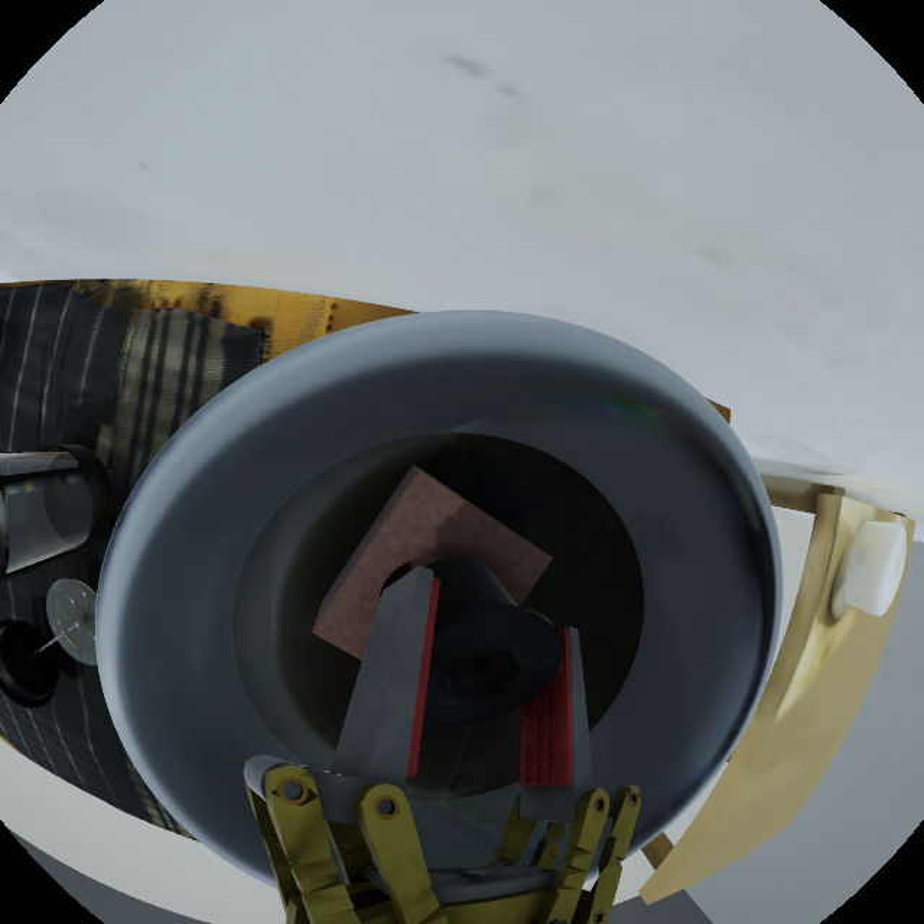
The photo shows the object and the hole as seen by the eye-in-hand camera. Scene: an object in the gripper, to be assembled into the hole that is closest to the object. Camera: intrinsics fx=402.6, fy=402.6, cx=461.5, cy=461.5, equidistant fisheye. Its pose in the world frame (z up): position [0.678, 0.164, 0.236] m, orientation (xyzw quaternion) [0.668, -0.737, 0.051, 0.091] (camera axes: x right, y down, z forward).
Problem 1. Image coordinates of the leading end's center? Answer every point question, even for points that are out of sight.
[451, 594]
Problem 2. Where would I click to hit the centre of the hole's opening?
[430, 605]
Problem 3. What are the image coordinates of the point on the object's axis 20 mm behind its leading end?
[464, 626]
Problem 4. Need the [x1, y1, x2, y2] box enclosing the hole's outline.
[378, 556, 479, 649]
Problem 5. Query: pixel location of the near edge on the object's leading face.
[437, 559]
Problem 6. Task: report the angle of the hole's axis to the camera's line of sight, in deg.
24
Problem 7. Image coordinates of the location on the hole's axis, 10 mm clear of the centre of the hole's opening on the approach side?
[433, 615]
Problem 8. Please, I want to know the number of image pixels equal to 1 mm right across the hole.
2.4
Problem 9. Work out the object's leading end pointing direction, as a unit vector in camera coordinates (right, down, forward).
[-0.24, -0.30, 0.92]
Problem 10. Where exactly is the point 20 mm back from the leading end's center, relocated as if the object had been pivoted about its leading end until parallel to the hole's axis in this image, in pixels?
[462, 614]
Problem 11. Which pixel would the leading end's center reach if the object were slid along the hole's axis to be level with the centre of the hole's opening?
[448, 588]
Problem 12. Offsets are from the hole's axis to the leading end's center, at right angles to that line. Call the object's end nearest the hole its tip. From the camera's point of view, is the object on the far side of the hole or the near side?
The near side
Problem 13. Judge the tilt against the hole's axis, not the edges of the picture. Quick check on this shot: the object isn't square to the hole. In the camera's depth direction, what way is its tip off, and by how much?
Toward the camera, 15°
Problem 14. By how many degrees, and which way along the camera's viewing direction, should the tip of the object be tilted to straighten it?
15° away from the camera
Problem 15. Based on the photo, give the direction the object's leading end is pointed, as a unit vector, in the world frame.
[0.26, 0.03, -0.96]
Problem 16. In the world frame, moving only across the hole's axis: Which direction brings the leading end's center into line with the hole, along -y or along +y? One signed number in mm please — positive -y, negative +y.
-8.6
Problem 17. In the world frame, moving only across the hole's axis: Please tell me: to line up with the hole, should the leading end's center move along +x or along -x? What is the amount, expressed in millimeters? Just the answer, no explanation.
6.3 mm -x
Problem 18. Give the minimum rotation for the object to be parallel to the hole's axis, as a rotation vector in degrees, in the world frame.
[-1, 15, 0]
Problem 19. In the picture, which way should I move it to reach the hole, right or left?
left
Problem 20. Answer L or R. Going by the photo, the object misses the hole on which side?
R
